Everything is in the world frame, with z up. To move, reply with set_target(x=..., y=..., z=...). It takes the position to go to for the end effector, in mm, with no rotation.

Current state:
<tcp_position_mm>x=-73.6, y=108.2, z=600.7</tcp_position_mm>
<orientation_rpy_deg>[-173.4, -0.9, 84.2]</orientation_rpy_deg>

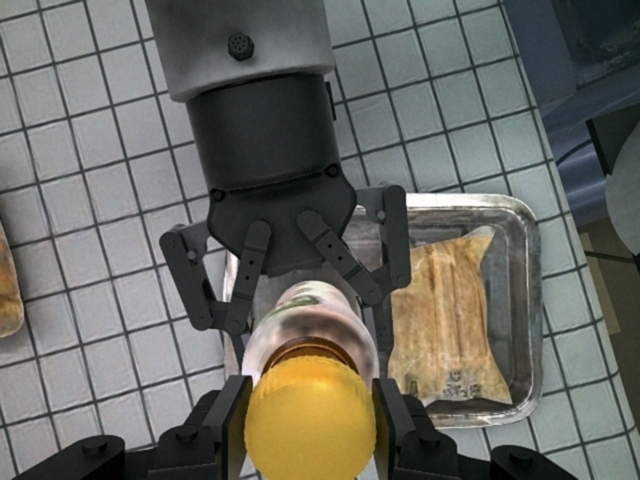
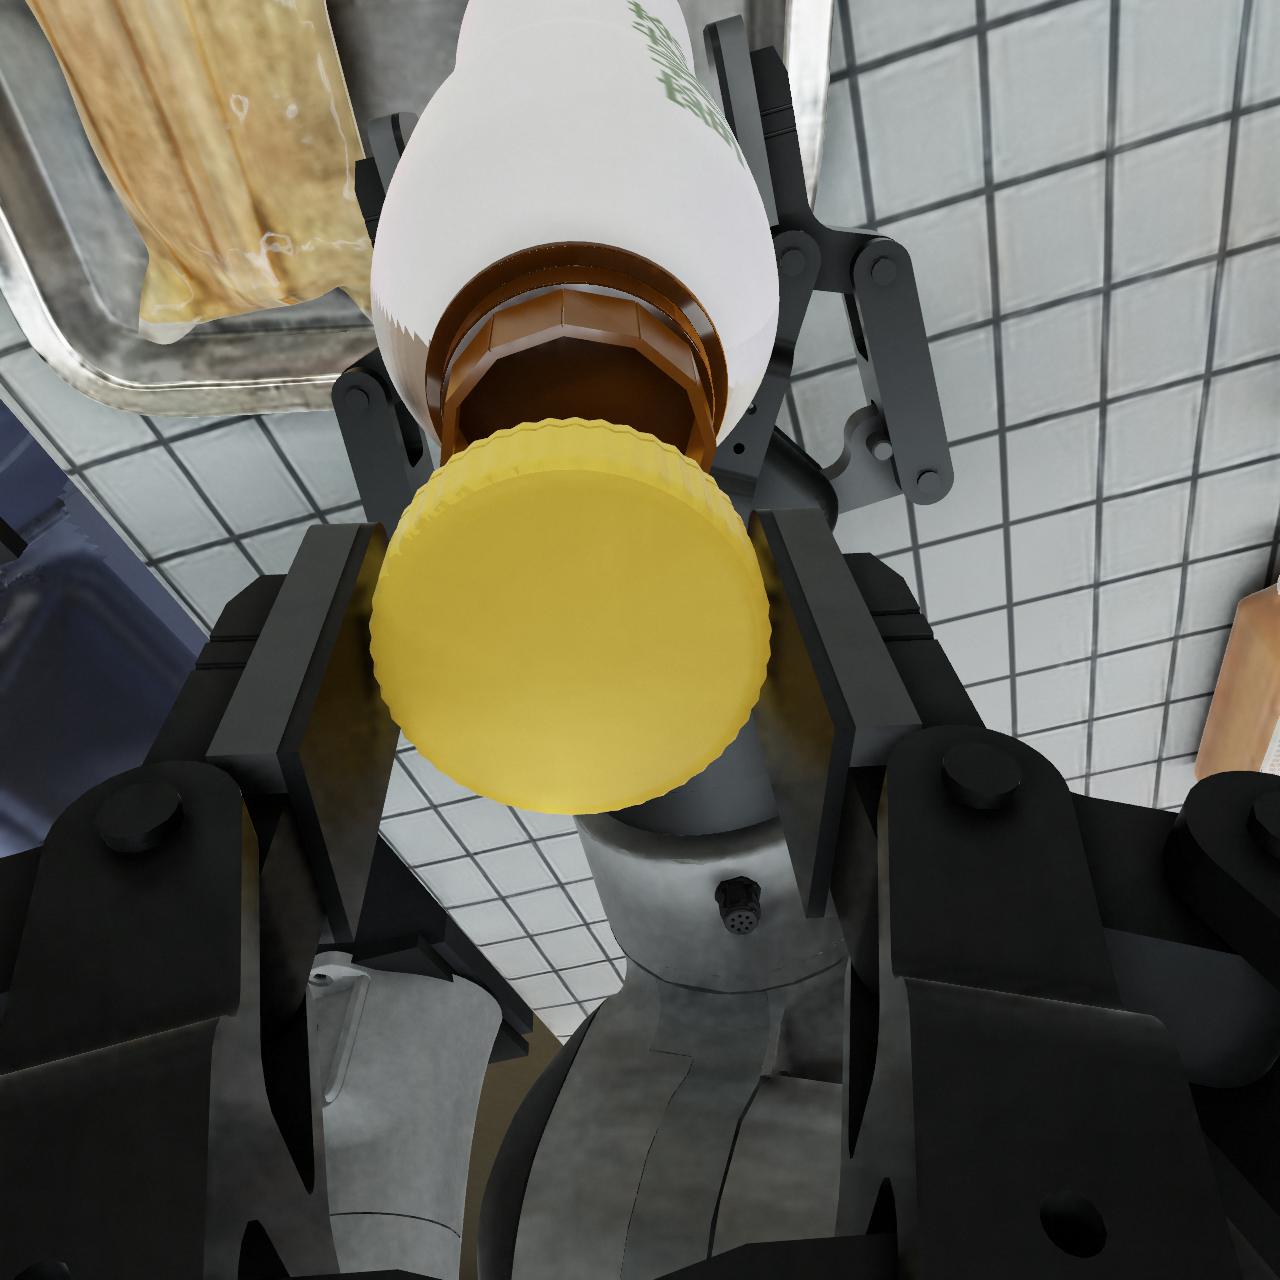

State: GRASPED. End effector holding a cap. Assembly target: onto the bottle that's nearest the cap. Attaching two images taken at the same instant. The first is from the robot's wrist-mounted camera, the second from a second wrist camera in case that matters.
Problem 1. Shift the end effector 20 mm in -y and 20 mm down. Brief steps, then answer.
Now at x=-73.6, y=108.2, z=600.7
Move by x=0.0, y=-20.0, z=-20.0
x: -73.6 + 0.0 = -73.6
y: 108.2 - 20.0 = 88.2
z: 600.7 - 20.0 = 580.7
Final answer: set_target(x=-73.6, y=88.2, z=580.7)
